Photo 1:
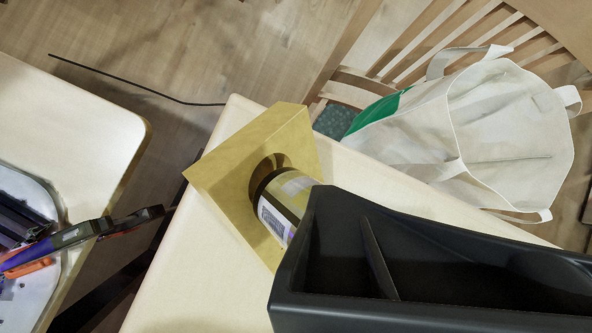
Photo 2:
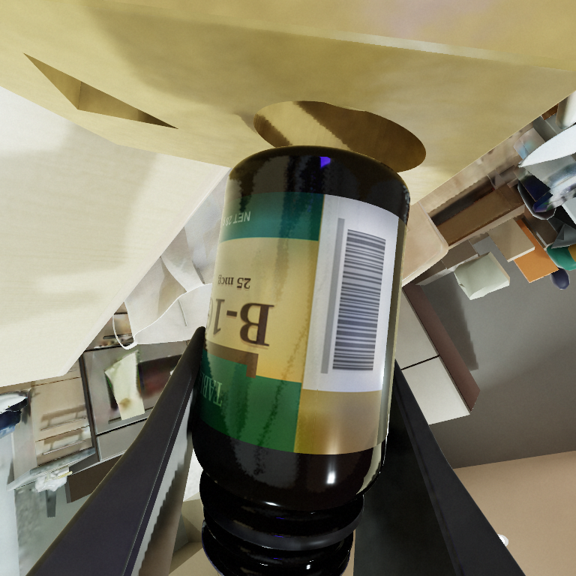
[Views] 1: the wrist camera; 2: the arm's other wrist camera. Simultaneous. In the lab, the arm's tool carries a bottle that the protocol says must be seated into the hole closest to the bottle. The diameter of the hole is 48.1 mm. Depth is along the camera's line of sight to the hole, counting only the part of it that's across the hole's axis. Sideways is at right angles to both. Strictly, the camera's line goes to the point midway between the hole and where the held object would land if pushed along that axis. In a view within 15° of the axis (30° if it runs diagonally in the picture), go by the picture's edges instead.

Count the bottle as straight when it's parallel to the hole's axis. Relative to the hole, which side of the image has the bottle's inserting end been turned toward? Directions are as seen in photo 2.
Left
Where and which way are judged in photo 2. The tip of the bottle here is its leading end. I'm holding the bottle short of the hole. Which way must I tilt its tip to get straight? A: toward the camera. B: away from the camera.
A
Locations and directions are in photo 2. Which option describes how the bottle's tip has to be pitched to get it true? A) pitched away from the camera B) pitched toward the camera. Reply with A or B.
B
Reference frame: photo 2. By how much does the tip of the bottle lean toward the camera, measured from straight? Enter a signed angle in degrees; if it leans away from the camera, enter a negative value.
-13°
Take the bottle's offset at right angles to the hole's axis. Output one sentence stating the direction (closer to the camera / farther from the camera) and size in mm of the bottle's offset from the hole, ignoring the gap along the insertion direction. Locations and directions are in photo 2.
The bottle is 6 mm closer to the camera.
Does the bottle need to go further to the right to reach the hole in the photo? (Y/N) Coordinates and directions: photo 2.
Y
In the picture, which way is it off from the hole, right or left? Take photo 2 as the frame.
left
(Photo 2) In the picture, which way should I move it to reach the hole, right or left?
right
